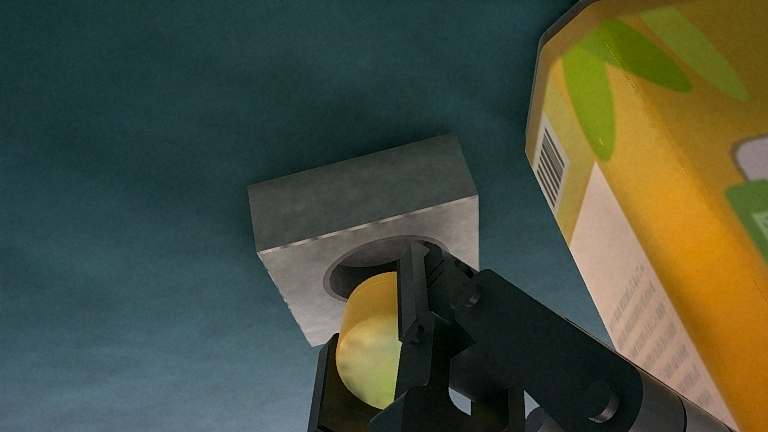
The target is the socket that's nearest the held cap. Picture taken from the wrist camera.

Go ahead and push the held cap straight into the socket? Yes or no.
No. Swing the held cap's back end 12° right and 34° farther from the camera, pivoting on its leading end. Then push it straight in.

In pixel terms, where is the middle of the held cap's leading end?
x=400, y=320

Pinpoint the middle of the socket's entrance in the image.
x=387, y=271

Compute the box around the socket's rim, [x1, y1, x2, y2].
[329, 238, 443, 301]

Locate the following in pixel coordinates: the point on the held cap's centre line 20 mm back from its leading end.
x=394, y=363

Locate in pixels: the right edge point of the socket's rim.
x=444, y=256

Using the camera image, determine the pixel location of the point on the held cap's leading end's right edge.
x=455, y=312

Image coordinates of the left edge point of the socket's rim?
x=330, y=286

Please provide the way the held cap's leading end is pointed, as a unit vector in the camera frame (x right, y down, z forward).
[0.09, -0.41, 0.91]

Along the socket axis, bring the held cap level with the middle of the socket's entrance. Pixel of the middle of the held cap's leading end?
x=387, y=270
